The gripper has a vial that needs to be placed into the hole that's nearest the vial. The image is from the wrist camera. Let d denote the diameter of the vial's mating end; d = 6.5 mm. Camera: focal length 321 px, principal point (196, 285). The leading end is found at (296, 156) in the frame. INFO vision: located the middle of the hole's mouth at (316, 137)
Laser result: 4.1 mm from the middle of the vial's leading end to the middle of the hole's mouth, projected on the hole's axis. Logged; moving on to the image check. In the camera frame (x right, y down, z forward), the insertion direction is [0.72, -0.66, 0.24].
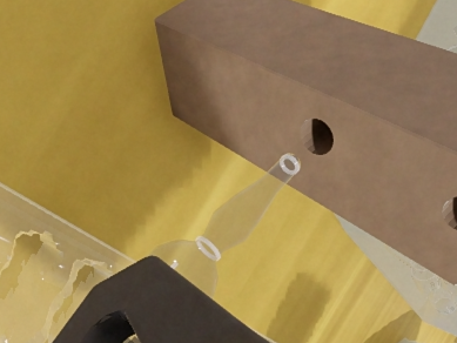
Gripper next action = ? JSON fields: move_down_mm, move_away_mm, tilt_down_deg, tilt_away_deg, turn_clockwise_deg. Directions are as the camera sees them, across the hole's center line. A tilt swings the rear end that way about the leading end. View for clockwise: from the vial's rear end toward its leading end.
{"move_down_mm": -0.5, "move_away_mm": -3.9, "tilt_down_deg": -4, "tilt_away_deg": -1, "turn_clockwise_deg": 0}
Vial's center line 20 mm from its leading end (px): (243, 212)
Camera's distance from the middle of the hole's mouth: 8.6 cm
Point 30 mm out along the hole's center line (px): (225, 216)
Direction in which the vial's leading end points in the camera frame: [0.67, -0.71, 0.22]
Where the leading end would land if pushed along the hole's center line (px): (307, 147)
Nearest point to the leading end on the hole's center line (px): (305, 147)
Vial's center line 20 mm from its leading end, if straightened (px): (239, 207)
